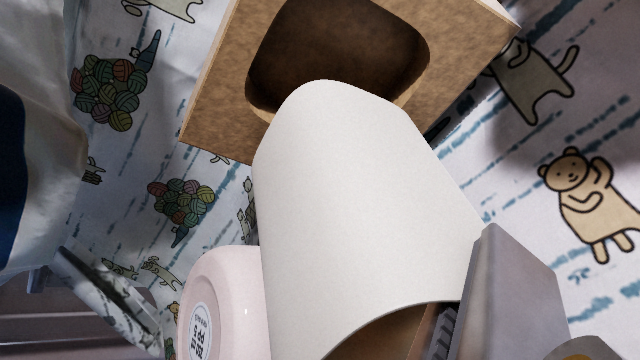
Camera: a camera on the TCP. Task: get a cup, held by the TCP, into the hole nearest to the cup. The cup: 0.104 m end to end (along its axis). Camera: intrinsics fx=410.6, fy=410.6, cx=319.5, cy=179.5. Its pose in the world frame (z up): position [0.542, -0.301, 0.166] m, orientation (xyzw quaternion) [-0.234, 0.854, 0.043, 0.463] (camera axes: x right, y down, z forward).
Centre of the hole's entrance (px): (335, 79)
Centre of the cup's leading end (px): (330, 149)
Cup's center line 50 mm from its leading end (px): (361, 229)
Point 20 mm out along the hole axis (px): (340, 107)
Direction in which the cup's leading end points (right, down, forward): [-0.21, -0.66, 0.72]
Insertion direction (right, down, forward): [-0.06, -0.71, 0.70]
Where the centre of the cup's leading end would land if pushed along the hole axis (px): (329, 138)

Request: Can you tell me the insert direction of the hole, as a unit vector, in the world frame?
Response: [0.88, -0.41, -0.25]

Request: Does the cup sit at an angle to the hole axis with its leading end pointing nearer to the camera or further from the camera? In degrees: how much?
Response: Further, 2°

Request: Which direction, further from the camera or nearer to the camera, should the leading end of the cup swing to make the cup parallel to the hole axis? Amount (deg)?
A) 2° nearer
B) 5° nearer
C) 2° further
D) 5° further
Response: A

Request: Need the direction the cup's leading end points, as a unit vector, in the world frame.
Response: [0.94, -0.30, -0.14]

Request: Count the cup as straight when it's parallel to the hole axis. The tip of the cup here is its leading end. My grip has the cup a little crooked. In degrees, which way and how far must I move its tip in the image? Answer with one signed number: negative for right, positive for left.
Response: -9°

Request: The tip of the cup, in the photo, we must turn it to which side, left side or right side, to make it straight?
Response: right

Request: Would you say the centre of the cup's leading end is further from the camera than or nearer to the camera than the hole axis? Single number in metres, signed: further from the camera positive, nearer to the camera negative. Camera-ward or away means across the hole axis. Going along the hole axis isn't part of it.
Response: 0.031

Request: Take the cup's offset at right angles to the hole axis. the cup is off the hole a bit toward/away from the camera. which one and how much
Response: away, 31 mm

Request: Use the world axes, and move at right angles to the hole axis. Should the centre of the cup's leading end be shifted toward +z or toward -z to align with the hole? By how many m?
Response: +z, 0.014 m
